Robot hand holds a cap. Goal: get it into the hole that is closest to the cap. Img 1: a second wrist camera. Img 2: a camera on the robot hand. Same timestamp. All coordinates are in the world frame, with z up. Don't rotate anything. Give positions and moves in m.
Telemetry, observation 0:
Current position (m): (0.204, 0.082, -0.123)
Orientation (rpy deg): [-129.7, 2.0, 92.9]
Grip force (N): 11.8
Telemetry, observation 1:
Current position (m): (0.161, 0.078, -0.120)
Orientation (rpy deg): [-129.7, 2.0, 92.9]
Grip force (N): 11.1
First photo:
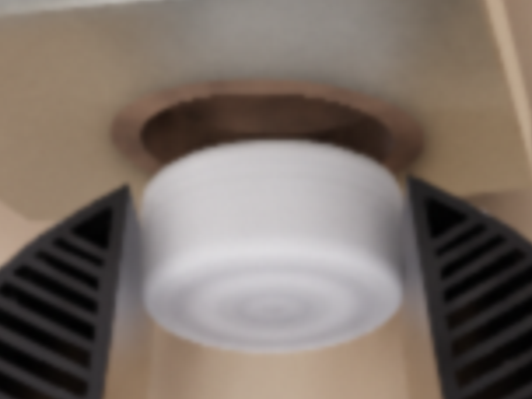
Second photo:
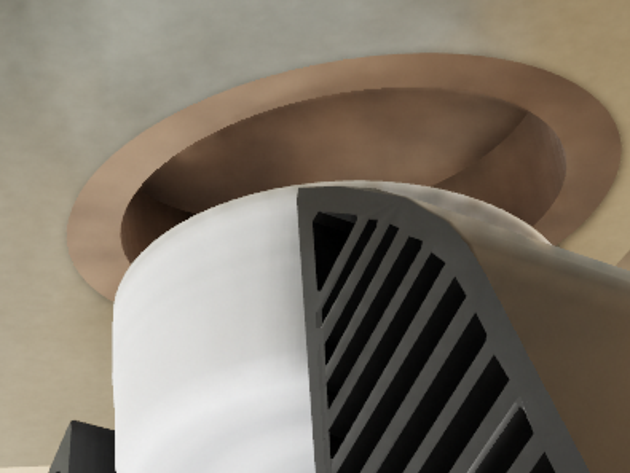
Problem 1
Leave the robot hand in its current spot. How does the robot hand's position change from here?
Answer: (0.000, 0.000, 0.000)
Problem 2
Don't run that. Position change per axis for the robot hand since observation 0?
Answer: (-0.043, -0.004, 0.003)
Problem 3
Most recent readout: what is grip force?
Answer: 11.1 N
